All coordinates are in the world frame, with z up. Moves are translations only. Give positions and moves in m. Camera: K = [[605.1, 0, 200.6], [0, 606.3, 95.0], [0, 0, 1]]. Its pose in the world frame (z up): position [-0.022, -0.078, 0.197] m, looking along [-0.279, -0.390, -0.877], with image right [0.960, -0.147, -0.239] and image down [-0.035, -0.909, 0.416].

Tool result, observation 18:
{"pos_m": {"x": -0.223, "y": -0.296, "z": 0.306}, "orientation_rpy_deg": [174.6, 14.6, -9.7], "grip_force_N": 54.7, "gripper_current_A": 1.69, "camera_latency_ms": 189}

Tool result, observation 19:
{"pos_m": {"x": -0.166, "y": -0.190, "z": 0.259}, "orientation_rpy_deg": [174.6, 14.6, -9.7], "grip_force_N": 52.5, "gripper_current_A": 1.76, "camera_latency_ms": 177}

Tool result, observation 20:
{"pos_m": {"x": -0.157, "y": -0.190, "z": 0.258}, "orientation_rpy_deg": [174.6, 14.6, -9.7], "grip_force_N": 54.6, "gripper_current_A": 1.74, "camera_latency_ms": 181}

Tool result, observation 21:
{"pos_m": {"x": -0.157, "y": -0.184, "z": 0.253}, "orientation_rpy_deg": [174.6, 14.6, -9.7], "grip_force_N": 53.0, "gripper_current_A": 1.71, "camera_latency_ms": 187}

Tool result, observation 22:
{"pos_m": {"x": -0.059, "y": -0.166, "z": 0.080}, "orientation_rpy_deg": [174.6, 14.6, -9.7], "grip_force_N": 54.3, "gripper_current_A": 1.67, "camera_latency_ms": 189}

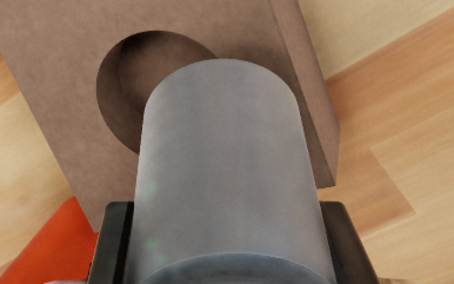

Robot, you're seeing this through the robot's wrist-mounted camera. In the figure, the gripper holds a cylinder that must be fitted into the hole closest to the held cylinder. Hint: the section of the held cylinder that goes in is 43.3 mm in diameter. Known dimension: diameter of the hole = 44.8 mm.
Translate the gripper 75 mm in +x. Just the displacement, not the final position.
{"x": 0.075, "y": 0.000, "z": 0.000}
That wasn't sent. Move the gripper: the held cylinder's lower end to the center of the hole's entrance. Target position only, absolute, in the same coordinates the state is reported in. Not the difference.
{"x": -0.079, "y": -0.164, "z": 0.068}
